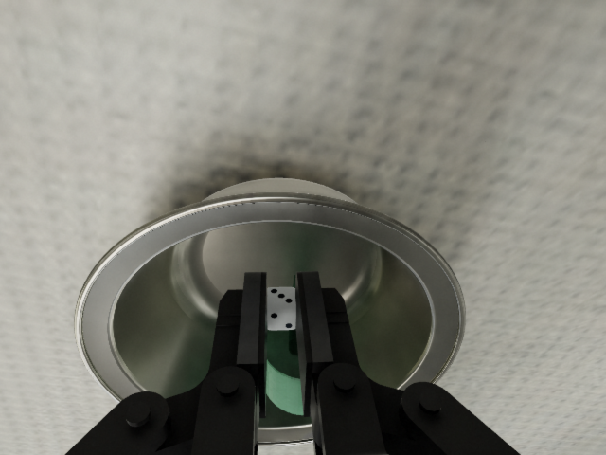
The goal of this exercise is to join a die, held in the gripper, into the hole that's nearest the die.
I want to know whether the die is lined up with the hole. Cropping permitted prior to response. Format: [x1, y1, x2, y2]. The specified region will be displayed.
[190, 260, 340, 410]
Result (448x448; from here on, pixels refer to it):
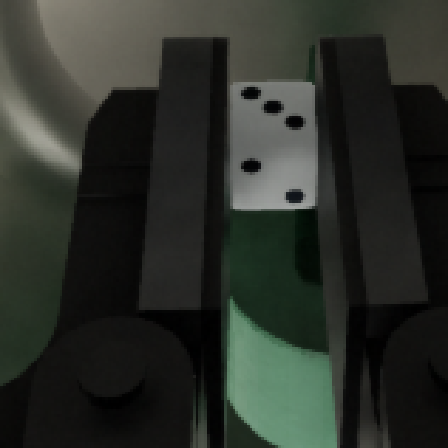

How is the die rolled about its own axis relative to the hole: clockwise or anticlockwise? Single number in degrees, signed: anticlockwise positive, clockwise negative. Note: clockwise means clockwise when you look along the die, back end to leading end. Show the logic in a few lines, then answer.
Across its leading end, its midline runs from (224, 181) to (320, 179)
Matched to the hole, that would run from (224, 181) to (320, 180)
So it's rolled about 0°
=> 0

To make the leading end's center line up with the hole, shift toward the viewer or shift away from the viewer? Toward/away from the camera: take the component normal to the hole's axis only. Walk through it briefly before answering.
Leading end at (272, 180), hole at (345, 240)
Gap along the axis ≈ 14.1 mm
Pushed straight in, it lands at (272, 258)
Its miss has a component of 19.3 px toward the viewer
Scale that way ≈ 6.73 px/mm
Offset = 19.3 / 6.73 = 2.9 mm
=> Away

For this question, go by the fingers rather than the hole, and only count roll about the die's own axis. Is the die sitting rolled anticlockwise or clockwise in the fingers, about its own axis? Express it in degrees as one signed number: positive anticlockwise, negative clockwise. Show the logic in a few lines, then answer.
Across its leading end, its midline runs from (224, 181) to (320, 179)
Square in the fingers, that would run from (224, 182) to (320, 179)
So it's rolled about 1° clockwise
=> -1

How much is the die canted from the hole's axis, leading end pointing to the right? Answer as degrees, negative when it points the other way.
0

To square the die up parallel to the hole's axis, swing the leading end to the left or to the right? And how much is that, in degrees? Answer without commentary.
0 degrees
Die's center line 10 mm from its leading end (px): (272, 115)
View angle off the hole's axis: 38 degrees
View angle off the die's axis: 44 degrees
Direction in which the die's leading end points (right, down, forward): [-0.03, 0.83, 0.55]
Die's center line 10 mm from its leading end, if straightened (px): (272, 120)
